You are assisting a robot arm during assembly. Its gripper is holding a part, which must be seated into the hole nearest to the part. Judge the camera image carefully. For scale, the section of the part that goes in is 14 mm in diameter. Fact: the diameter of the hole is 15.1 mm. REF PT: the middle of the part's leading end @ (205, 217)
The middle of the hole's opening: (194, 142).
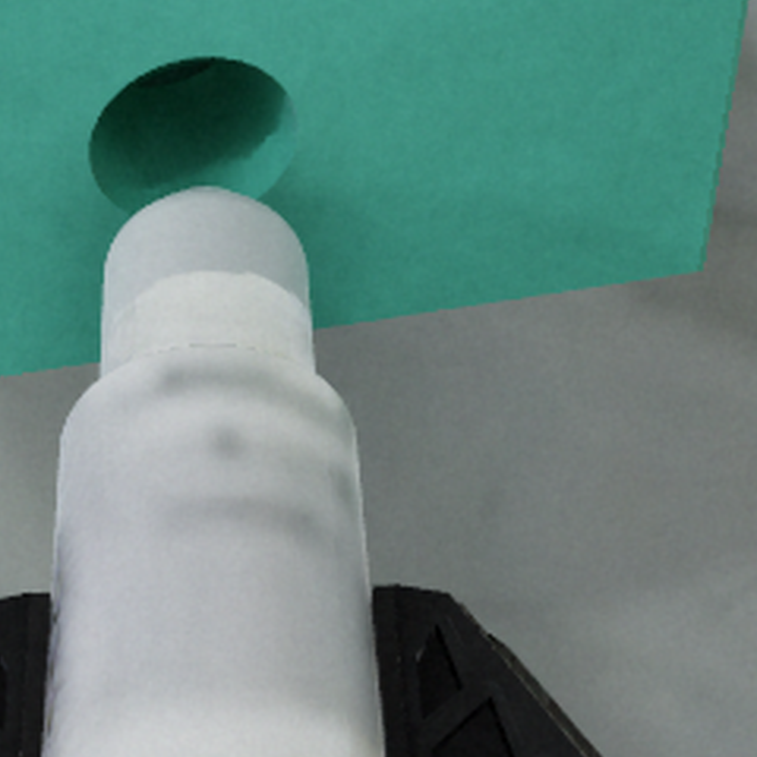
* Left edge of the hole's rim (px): (91, 172)
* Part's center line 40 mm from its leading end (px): (213, 702)
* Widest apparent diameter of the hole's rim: 213 px
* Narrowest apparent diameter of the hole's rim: 162 px
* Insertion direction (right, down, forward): [-0.24, -0.56, 0.80]
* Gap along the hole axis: 3.0 mm
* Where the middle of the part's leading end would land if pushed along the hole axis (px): (197, 190)
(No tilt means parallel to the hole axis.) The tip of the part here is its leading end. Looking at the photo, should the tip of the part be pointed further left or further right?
It should be pointed further left.
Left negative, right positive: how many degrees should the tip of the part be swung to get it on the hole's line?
-10°
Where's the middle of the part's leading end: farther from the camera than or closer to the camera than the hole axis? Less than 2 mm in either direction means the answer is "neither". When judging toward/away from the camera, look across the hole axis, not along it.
Farther
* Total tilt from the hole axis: 10°
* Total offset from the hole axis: 4.5 mm
